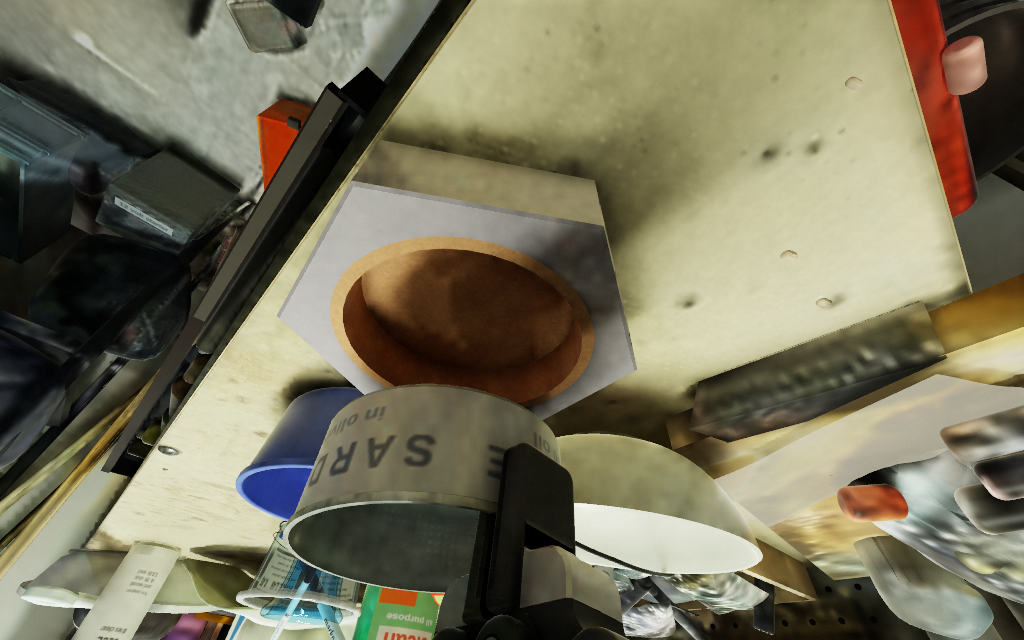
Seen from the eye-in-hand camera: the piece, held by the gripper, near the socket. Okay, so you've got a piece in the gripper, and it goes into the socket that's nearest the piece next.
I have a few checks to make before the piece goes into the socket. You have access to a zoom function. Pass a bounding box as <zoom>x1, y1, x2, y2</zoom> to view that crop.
<zoom>310, 170, 760, 620</zoom>
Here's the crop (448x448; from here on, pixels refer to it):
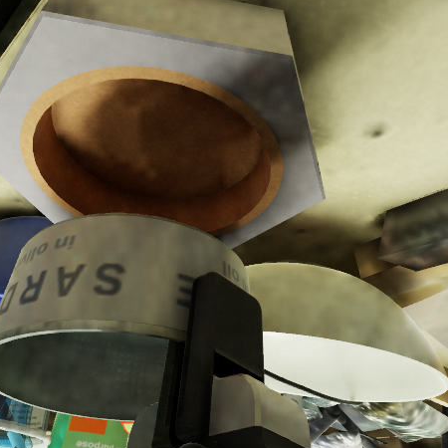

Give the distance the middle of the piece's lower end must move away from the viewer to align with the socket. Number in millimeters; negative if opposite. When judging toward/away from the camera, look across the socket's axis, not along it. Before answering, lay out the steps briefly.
Leading end at (136, 278), socket at (152, 174)
Gap along the axis ≈ 25.7 mm
Pushed straight in, it lands at (147, 219)
Its miss has a component of 45.5 px away from the viewer
Scale that way ≈ 1.53 px/mm
Offset = 45.5 / 1.53 = 29.7 mm
=> -29.7

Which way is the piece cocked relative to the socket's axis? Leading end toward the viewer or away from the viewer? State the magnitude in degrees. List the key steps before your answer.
Leading end at (136, 278)
30 mm back along its center line: (122, 368)
If it were straight, that would be at (120, 369)
The difference has a component of 1.5 px toward the viewer
At about 0.88 px/mm, that's 1.5 / 0.88 = 1.7 mm
Its rear end leans asin(1.7 / 30) = 3° that way, so its leading end points away from the viewer
=> 3° away

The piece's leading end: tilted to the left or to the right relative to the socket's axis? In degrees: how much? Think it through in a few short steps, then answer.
Leading end at (136, 278)
30 mm back along its center line: (122, 368)
If it were straight, that would be at (120, 369)
The difference has a component of 2.1 px to the right
At about 3.23 px/mm, that's 2.1 / 3.23 = 0.7 mm
Its rear end leans asin(0.7 / 30) = 1° that way, so its leading end points to the left
=> 1° left

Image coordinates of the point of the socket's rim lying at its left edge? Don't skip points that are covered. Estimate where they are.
(33, 153)

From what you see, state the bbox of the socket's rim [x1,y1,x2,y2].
[32, 79, 271, 236]

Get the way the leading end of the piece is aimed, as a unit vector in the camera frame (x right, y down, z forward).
[0.02, -0.68, 0.73]

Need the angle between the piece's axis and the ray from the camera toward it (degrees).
62
